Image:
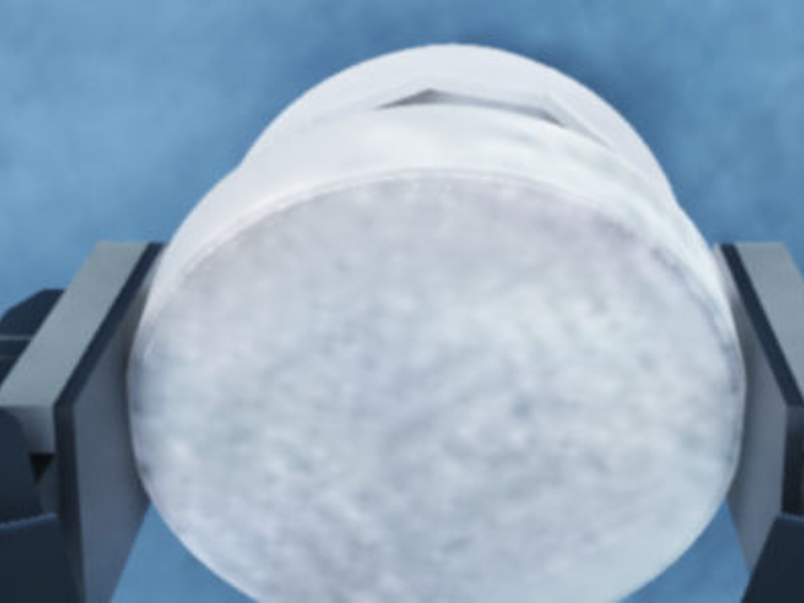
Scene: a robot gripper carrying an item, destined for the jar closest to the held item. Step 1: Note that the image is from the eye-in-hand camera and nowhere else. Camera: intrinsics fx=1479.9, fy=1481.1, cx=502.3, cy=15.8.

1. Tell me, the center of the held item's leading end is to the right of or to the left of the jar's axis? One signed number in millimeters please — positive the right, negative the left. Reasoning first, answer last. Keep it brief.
Leading end at (440, 350), jar at (449, 308)
Gap along the axis ≈ 14.3 mm
Pushed straight on, it lands at (443, 307)
Its miss has a component of 6.2 px to the left
Scale that way ≈ 9.37 px/mm
Offset = 6.2 / 9.37 = 0.7 mm
=> -0.7
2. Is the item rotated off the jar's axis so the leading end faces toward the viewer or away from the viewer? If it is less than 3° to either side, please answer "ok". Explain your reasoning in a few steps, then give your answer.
If it were straight, the item would be seen about 18° from end-on
It's seen about 40° from end-on
Its back end leans 40 - 18 = 22° away from the viewer, so its leading end points toward the viewer
=> toward
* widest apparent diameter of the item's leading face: 582 px
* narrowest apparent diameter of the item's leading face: 460 px
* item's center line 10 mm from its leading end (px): (437, 421)
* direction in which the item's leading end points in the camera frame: [-0.01, -0.45, 0.89]
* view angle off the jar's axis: 16°
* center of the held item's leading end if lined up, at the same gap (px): (447, 350)
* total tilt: 22°
